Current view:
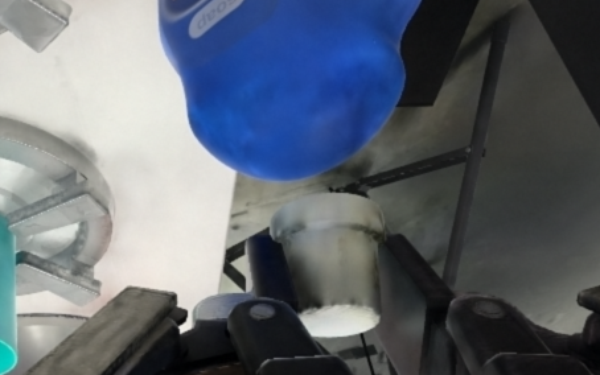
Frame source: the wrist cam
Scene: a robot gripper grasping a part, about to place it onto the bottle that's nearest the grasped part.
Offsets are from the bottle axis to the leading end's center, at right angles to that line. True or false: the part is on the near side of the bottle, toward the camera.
False
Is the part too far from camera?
Yes
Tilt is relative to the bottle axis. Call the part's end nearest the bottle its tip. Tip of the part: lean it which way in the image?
Left
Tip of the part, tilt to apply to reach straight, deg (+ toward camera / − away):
-6°
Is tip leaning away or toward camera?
toward
